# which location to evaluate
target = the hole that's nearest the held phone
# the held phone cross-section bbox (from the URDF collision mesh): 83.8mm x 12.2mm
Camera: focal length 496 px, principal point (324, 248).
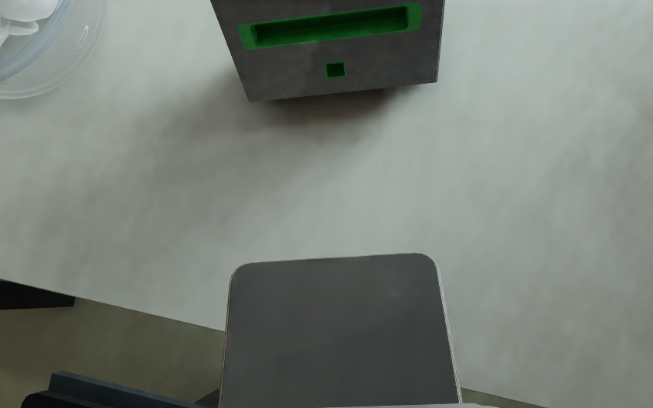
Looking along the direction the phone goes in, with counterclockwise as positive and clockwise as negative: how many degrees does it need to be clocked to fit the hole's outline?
3°
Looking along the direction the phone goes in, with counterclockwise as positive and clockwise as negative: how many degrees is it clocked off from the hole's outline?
-3°
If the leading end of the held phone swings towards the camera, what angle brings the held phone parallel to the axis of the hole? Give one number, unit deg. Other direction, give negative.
+6
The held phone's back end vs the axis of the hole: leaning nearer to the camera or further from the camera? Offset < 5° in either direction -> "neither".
nearer
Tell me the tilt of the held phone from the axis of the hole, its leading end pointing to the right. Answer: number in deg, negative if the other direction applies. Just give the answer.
-1
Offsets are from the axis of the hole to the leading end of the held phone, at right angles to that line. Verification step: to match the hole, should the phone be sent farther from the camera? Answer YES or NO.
YES
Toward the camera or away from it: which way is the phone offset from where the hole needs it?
Toward
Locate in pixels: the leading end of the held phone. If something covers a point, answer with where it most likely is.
(333, 262)
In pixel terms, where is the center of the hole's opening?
(329, 27)
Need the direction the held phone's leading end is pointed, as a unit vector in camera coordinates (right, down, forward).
[-0.02, -0.84, 0.54]
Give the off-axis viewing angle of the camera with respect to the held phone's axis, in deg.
59
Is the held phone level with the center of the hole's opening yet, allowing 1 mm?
no
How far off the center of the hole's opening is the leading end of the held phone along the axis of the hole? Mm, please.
145.0 mm
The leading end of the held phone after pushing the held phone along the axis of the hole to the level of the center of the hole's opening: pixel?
(328, 19)
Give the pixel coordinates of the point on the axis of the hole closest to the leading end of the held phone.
(334, 267)
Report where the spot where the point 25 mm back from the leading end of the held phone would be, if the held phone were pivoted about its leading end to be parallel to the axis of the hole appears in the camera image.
(334, 320)
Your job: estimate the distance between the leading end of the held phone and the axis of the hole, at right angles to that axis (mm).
4.9
